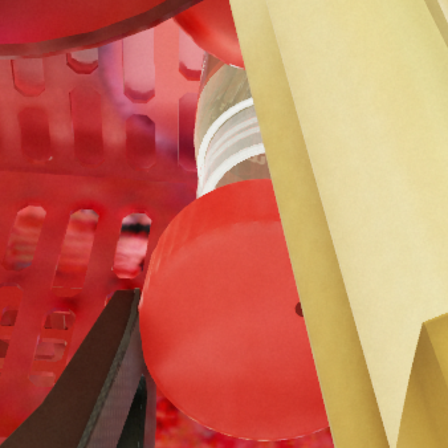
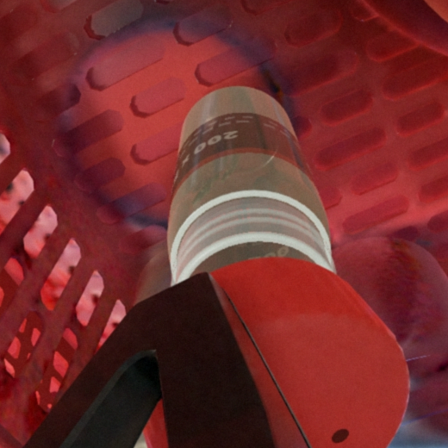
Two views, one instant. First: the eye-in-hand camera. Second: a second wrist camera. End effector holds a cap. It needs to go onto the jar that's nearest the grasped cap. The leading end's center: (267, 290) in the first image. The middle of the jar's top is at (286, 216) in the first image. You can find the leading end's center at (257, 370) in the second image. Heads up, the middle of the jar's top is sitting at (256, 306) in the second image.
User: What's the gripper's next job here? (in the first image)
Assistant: Tilt the cap's rear end 16° away from the camera, pivoting on its leading end. Move the cap 3.5 mm right. Then guide it straight on.
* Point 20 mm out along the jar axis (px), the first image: (286, 285)
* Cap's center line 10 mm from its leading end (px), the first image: (265, 317)
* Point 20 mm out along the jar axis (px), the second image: (264, 375)
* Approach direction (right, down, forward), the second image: [-0.06, -0.52, 0.85]
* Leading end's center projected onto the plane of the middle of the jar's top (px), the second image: (249, 294)
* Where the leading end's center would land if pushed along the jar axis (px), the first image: (268, 214)
